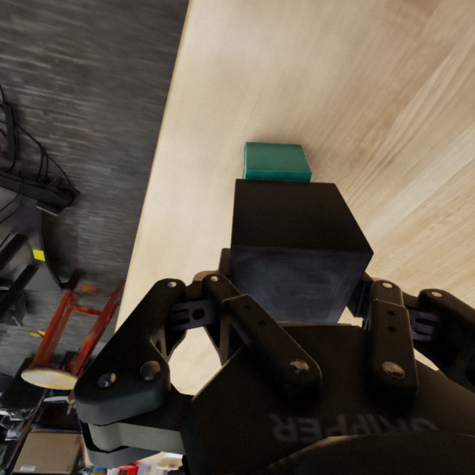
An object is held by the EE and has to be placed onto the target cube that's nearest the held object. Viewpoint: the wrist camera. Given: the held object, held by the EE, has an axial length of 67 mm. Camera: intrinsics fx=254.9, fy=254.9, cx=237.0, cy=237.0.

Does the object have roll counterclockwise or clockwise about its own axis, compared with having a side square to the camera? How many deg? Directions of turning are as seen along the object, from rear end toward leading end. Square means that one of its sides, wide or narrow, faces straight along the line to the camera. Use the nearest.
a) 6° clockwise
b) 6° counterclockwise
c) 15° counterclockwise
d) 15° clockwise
d
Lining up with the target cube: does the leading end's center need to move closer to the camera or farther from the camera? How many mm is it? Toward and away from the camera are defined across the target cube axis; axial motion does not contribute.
Closer, 15.1 mm
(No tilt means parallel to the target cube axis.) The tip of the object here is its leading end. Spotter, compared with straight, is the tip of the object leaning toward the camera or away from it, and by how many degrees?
Away from the camera, 3°
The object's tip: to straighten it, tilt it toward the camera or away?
Toward, by 3°.
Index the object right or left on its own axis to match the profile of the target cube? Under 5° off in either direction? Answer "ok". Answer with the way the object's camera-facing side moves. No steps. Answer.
ok
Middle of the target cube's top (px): (274, 199)
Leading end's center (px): (278, 220)
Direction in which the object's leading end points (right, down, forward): [0.03, -0.64, 0.77]
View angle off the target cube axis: 35°
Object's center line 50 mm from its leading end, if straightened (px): (285, 274)
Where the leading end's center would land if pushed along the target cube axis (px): (277, 216)
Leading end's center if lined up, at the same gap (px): (275, 204)
